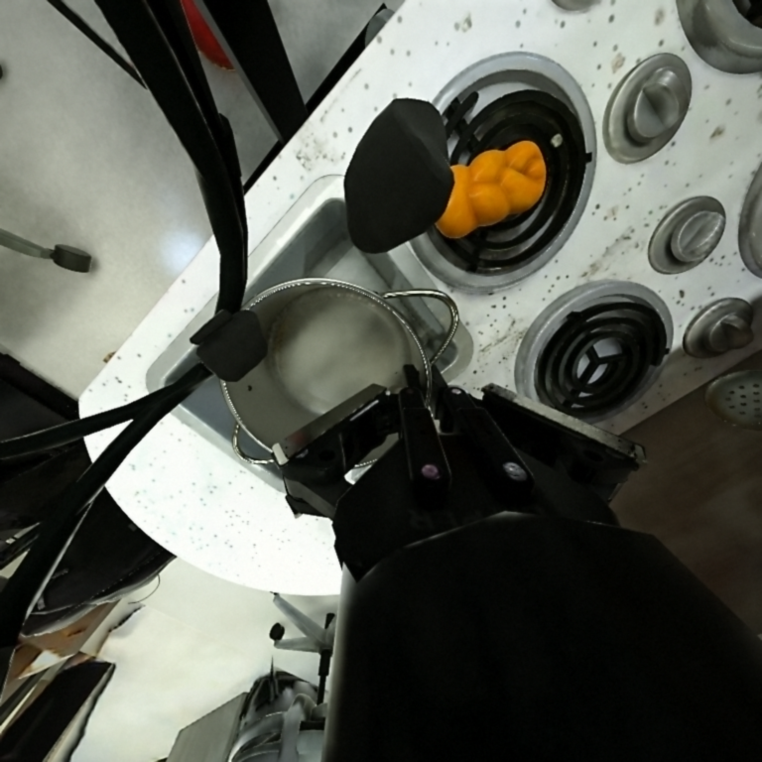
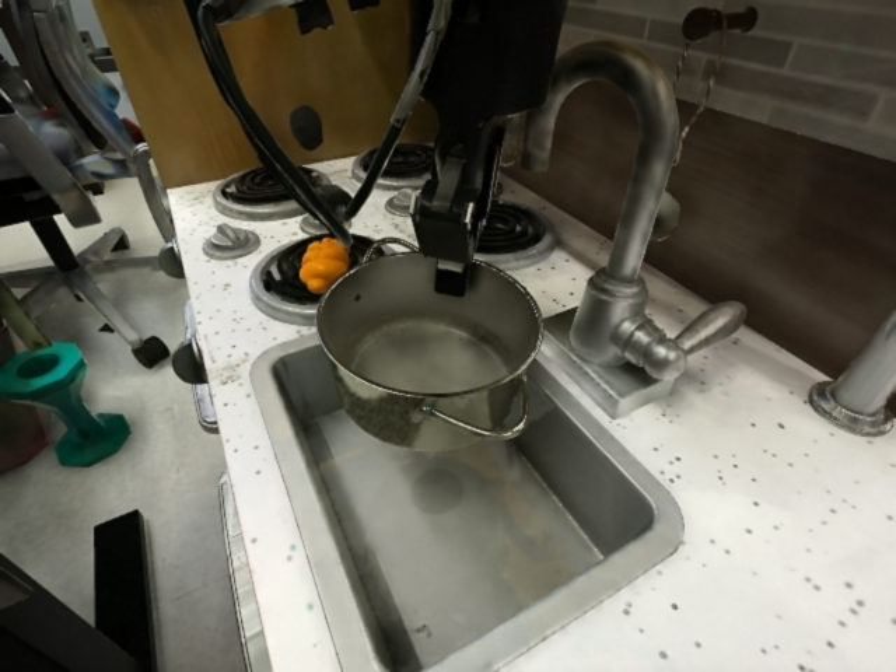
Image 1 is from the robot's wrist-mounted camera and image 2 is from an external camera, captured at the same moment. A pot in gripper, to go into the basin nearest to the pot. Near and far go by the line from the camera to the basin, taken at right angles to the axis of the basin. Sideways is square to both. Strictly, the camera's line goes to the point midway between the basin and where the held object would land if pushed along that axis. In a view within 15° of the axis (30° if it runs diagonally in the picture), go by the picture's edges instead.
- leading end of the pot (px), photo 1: (341, 358)
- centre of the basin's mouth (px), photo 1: (310, 371)
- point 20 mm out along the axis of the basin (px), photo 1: (304, 379)
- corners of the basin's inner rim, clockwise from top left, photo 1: (338, 188), (464, 354), (292, 489), (155, 388)
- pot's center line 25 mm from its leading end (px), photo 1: (336, 370)
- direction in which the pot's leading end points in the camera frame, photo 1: [-0.01, -0.42, 0.91]
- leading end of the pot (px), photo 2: (427, 383)
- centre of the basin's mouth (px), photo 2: (436, 426)
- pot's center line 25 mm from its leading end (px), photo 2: (428, 356)
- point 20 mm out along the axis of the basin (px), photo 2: (435, 405)
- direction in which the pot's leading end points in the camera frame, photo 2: [-0.07, 0.74, 0.67]
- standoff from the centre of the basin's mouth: 7.0 mm
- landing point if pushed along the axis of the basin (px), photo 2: (427, 390)
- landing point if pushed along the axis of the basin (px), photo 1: (342, 356)

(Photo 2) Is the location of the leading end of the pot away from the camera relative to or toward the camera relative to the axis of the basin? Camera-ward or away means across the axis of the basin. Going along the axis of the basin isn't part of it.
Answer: away

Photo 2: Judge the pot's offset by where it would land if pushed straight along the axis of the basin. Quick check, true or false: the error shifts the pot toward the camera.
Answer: False

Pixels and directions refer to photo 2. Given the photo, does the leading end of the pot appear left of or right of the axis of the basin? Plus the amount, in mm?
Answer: 4.8 mm left

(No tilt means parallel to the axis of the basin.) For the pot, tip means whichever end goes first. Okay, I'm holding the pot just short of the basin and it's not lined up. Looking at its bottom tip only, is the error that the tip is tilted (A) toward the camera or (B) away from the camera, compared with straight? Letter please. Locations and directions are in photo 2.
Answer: B

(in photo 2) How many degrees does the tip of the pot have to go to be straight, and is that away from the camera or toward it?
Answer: 3°, toward the camera

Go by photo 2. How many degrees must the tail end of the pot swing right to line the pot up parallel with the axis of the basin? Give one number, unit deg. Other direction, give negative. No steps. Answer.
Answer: -4
